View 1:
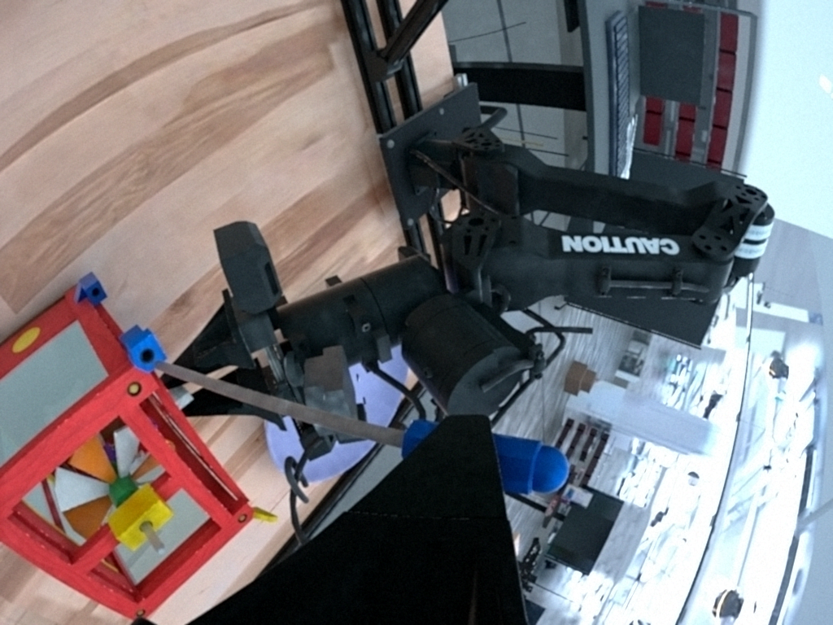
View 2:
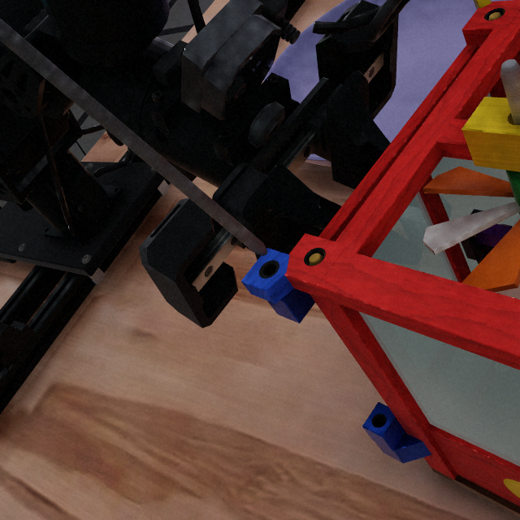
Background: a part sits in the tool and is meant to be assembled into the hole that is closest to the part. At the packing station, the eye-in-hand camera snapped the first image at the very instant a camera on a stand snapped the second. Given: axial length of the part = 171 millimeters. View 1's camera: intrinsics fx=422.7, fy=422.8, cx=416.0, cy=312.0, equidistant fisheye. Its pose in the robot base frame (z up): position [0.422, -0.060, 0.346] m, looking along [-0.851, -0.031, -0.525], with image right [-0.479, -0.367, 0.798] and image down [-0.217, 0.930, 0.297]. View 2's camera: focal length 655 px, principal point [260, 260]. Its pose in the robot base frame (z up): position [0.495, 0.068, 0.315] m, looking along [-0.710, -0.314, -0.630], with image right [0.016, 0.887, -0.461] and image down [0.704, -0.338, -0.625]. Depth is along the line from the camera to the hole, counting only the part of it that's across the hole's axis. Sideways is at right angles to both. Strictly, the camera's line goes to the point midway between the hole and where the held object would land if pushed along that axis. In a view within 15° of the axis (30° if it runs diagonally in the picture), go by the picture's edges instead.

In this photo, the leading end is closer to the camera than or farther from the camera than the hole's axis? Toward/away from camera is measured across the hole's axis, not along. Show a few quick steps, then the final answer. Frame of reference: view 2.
View 2: leading end at [265, 253], hole at [269, 269]
View 1: leading end at [155, 363], hole at [147, 356]
Let g be the gap along the axis, d the offset away from view 2's camera, and s the offset to the right in view 2
s ≈ 2.2 mm
In view 2 it looks 5.1 mm out along the axis: 0.76 g + 0.65 d = 5.1
In view 1 it looks -0.6 mm across the axis (down is positive): -0.84 d + 0.54 s = -0.6
Solving: g = 4.9 mm, d = 2.1 mm
Answer: Farther

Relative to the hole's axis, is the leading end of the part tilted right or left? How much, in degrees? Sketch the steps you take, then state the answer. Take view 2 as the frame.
Leading end at [265, 253]
50 mm back along its center line: [157, 162]
If it were straight, that would be at [188, 146]
The difference has a component of 34.4 px left
At about 3.33 px/mm, that's 34.4 / 3.33 = 10.3 mm
Its back end leans asin(10.3 / 50) = 12° that way, so its leading end points right
Answer: Right, 12°

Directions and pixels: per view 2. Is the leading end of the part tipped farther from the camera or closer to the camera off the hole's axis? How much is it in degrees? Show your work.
If it were straight, the part would be seen about 51° from end-on
It's seen about 59° from end-on
Its back end leans 59 - 51 = 8° farther from the camera, so its leading end points closer to the camera
Answer: Closer, 8°

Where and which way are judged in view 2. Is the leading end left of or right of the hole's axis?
Right
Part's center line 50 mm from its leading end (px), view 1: [215, 385]
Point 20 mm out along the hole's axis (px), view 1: [162, 373]
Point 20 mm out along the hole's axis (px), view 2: [241, 231]
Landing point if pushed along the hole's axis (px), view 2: [271, 262]
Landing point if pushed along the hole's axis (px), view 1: [151, 359]
